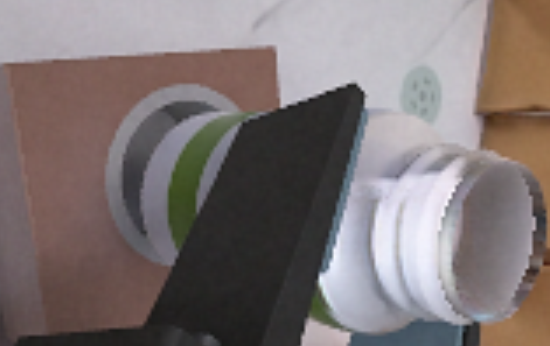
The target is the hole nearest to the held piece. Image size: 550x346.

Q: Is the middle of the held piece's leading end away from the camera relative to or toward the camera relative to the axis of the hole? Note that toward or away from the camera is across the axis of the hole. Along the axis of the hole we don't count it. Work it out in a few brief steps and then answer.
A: Leading end at x=209, y=195, hole at x=190, y=177
Gap along the axis ≈ 25.5 mm
Pushed straight in, it lands at x=166, y=188
Its miss has a component of 21.9 px toward the camera
Scale that way ≈ 2.56 px/mm
Offset = 21.9 / 2.56 = 8.6 mm
So: toward
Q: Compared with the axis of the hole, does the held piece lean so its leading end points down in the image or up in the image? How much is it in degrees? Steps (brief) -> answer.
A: Leading end at x=209, y=195
50 mm back along its center line: x=326, y=214
If it were straight, that would be at x=327, y=213
The difference has a component of 1.0 px down in the image
At about 4.17 px/mm, that's 1.0 / 4.17 = 0.2 mm
Its back end leans asin(0.2 / 50) = 0° that way
So: 0 degrees
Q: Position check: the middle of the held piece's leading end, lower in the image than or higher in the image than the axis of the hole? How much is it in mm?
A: 4.8 mm lower
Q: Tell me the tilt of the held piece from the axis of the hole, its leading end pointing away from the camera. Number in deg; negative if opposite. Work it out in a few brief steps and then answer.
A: If it were straight, the held piece would be seen about 35° from end-on
It's seen about 34° from end-on
Its back end leans 35 - 34 = 1° toward the camera, so its leading end points away from the camera
So: 1
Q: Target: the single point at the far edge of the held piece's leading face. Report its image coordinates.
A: x=270, y=203
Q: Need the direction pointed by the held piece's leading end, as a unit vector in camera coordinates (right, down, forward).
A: [-0.59, -0.12, 0.80]
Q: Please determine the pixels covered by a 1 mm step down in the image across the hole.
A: 3.0
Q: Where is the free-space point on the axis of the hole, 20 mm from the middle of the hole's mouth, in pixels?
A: x=224, y=181
